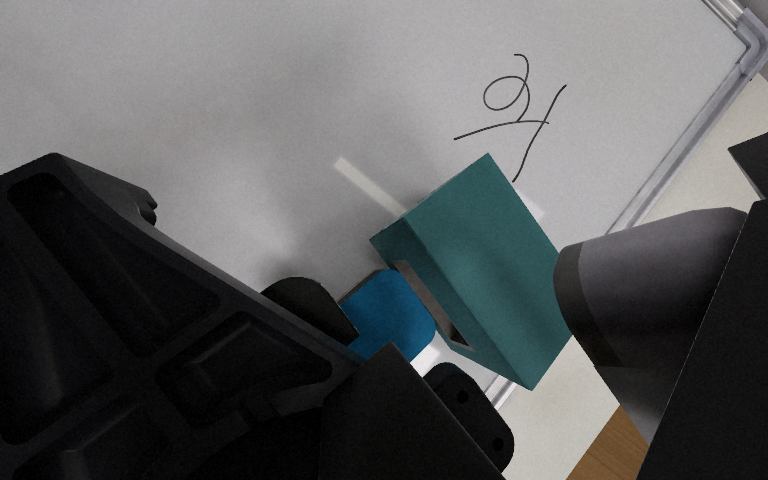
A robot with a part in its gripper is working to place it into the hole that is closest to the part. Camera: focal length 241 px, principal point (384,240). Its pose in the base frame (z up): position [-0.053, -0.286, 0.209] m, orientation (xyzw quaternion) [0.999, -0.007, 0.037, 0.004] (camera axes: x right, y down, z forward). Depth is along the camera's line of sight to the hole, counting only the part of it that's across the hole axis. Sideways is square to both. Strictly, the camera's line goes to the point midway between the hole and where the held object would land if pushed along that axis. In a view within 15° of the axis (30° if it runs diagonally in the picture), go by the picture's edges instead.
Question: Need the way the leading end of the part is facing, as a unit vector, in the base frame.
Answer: [0.79, 0.55, -0.28]

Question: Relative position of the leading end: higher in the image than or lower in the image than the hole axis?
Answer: Higher

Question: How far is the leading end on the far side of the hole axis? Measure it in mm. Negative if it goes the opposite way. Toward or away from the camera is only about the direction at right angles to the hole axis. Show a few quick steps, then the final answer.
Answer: Leading end at (412,294), hole at (430,304)
Gap along the axis ≈ 0.0 mm
Pushed straight in, it lands at (412,295)
Its miss has a component of 7.0 px to the far side
Scale that way ≈ 0.49 px/mm
Offset = 7.0 / 0.49 = 14.3 mm
Final answer: 14.3

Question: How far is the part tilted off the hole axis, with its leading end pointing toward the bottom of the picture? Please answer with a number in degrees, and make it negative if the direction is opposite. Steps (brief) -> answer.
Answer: Leading end at (412,294)
30 mm back along its center line: (373,329)
If it were straight, that would be at (374,329)
The difference has a component of 0.8 px toward the top of the picture
At about 1.84 px/mm, that's 0.8 / 1.84 = 0.4 mm
Its tail end leans asin(0.4 / 30) = 1° that way, so its leading end points toward the bottom of the picture
Final answer: 1

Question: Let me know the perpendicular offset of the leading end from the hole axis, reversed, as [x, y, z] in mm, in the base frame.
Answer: [6.5, -1.3, 16.5]

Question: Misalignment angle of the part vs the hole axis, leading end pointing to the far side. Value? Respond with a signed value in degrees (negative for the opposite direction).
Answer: 1

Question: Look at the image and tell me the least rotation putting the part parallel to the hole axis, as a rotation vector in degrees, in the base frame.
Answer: [1, -1, 1]
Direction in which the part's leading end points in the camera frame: [0.76, -0.56, 0.33]
